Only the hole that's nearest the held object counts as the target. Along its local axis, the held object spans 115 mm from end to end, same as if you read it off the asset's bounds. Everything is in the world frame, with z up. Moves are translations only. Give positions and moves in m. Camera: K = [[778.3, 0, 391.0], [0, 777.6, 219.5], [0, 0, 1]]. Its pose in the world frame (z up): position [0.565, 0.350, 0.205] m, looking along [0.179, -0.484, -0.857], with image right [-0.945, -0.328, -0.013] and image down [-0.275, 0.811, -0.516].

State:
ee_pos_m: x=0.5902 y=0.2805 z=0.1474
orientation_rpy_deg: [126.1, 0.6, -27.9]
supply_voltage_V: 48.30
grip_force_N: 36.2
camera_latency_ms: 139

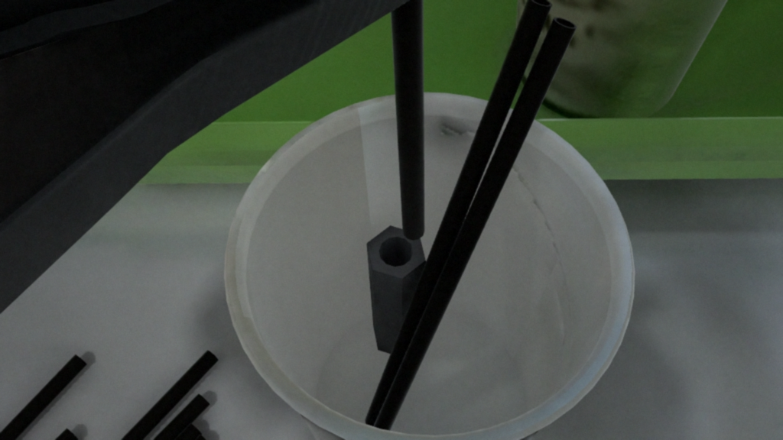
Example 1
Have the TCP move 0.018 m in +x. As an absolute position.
x=0.6082 y=0.2805 z=0.1474
